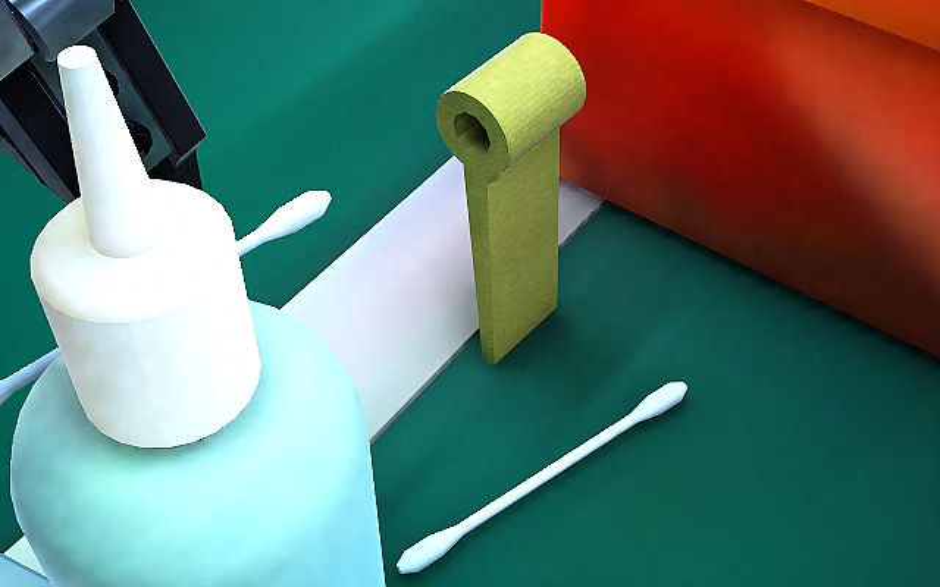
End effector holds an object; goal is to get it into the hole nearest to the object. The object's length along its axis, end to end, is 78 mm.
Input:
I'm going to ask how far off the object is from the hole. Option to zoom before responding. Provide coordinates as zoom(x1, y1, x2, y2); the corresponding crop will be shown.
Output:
zoom(180, 0, 520, 340)
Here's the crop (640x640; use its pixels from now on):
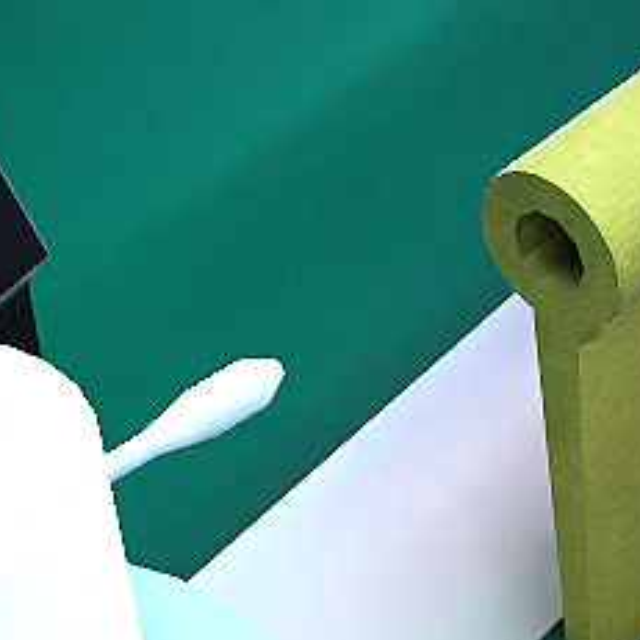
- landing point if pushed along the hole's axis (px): (510, 198)
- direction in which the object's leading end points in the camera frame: [0.72, -0.50, 0.48]
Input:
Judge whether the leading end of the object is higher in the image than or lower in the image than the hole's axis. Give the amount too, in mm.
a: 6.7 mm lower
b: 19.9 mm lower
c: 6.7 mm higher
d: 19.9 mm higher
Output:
c
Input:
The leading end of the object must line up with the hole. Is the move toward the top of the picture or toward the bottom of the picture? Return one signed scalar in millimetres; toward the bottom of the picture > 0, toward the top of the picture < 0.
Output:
6.7
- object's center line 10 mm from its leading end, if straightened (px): (200, 425)
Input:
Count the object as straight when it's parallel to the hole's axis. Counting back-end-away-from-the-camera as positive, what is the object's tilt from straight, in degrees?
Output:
2.8 degrees
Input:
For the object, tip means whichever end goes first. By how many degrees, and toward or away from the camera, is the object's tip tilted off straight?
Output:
2.8 degrees, toward the camera.
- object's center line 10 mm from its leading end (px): (192, 418)
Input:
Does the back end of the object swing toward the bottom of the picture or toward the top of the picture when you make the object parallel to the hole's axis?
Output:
down
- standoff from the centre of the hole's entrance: 33.3 mm
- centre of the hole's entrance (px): (548, 251)
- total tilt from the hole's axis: 5.7°
